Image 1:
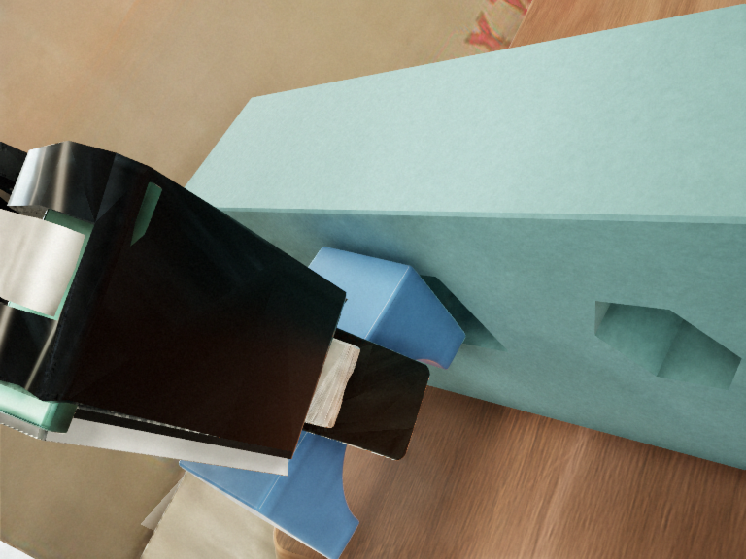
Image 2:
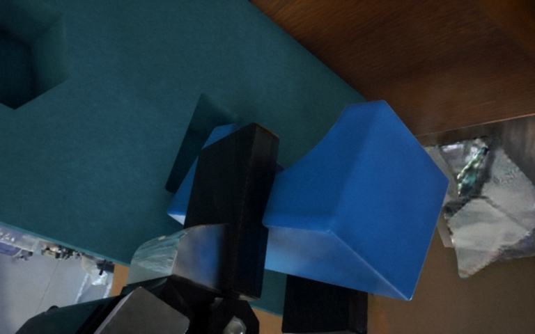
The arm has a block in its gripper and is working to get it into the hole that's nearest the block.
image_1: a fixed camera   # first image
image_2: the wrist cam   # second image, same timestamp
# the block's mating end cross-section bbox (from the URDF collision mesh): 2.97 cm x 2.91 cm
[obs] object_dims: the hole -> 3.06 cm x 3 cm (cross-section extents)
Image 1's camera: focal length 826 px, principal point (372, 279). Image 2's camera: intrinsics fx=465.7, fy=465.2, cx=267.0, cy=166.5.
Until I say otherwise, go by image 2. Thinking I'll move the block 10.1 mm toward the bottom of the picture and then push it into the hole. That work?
Not yet. That move goes the wrong way. Twist the block 10 deg counterclockwise, as seen from its back end. Shift the block 10.1 mm toward the top of the picture. Then push it straight in.
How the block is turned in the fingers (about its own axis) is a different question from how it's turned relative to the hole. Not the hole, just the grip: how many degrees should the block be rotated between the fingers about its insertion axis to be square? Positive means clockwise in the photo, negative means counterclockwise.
-11°
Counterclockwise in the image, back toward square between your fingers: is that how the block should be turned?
Yes
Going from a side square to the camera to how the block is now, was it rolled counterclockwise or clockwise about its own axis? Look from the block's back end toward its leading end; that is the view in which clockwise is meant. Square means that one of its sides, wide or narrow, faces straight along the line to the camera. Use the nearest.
Clockwise
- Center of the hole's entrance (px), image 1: (430, 309)
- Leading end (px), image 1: (395, 289)
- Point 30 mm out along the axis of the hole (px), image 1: (368, 415)
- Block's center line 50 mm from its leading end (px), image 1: (283, 473)
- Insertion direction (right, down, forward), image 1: [0.50, -0.80, 0.32]
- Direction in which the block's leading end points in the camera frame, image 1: [0.50, -0.80, 0.32]
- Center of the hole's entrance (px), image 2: (224, 161)
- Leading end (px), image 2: (225, 195)
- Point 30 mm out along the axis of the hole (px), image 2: (291, 156)
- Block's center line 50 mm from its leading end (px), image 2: (358, 198)
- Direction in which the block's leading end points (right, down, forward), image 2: [-0.63, 0.03, 0.77]
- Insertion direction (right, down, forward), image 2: [-0.64, 0.03, 0.77]
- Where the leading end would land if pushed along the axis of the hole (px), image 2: (223, 195)
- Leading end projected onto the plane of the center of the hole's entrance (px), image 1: (398, 285)
